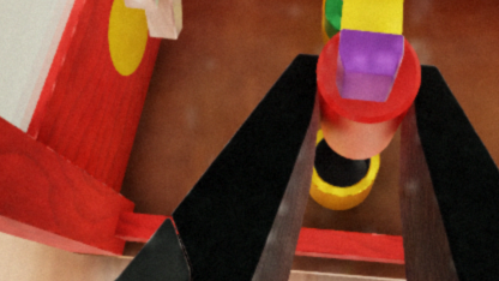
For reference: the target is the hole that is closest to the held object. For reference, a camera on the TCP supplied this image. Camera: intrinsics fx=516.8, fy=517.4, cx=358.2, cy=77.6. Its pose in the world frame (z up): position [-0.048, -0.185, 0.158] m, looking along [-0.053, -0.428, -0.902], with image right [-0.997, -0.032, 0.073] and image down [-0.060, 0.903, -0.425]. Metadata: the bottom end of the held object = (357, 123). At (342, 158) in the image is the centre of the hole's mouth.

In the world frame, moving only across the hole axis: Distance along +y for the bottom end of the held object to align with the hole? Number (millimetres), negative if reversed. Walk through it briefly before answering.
Move right ≈ -2.1 mm, along [-0.99, 0.13, 0.00]
Move farther from the camera ≈ 4.3 mm, along [-0.13, -0.99, 0.00]
y: -2.1 × 0.13 + 4.3 × -0.99 = -4.5 mm
Answer: -4.5

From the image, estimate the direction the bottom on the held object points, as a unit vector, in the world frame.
[-0.02, -0.13, -0.99]

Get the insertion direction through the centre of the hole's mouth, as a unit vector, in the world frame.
[0.00, 0.00, -1.00]

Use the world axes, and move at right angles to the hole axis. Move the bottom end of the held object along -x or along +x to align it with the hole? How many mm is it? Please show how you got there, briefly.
Move right ≈ -2.1 mm, along [-0.99, 0.13, 0.00]
Move farther from the camera ≈ 4.3 mm, along [-0.13, -0.99, 0.00]
x: -2.1 × -0.99 + 4.3 × -0.13 = 1.5 mm
Answer: +x, 1.5 mm

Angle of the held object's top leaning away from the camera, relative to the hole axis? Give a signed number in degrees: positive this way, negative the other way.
-8

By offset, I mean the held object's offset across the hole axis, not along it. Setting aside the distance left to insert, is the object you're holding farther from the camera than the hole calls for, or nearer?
Nearer

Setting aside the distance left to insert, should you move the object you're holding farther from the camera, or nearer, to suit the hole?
Farther

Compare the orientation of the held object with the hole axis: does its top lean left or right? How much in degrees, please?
0 degrees

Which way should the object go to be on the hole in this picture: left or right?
left

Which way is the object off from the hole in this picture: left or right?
right

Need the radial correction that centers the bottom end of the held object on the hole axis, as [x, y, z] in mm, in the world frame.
[1.5, -4.5, 0.0]

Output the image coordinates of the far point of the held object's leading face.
(364, 88)

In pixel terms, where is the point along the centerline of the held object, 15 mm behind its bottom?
(362, 103)

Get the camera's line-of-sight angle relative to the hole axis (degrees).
17 degrees

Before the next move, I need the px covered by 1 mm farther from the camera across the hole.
3.7

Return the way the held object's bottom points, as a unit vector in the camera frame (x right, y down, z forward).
[-0.05, 0.30, 0.95]

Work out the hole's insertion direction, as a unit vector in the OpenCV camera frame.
[-0.07, 0.43, 0.90]

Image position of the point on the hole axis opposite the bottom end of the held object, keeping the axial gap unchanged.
(350, 101)

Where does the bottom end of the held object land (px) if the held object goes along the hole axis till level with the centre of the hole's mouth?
(347, 175)

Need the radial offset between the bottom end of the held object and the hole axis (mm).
4.7 mm
